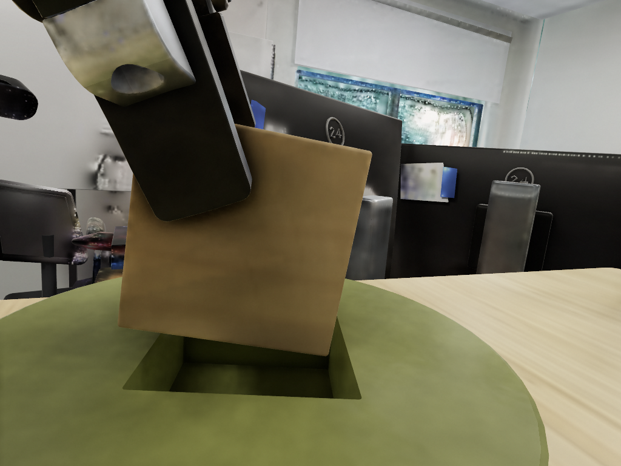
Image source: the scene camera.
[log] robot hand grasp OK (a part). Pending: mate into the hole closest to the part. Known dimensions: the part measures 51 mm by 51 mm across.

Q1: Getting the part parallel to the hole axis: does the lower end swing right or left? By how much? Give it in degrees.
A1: right, 6°
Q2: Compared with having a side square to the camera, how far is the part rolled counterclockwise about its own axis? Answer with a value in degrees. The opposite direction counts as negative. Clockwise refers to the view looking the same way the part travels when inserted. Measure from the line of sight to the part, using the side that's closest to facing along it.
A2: -3
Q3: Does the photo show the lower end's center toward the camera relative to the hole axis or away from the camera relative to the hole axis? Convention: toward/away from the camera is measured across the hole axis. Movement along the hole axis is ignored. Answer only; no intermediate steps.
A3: away
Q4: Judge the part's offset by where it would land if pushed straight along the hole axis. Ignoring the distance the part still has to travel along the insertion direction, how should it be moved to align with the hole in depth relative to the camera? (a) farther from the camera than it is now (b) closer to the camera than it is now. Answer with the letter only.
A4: b
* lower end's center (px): (237, 303)
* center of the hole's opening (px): (254, 338)
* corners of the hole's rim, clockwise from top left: (184, 299), (334, 308), (362, 399), (120, 389)
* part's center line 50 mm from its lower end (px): (264, 137)
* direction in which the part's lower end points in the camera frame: [-0.19, 0.96, 0.19]
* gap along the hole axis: 6 mm
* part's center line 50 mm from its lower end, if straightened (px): (246, 135)
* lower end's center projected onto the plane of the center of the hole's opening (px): (236, 321)
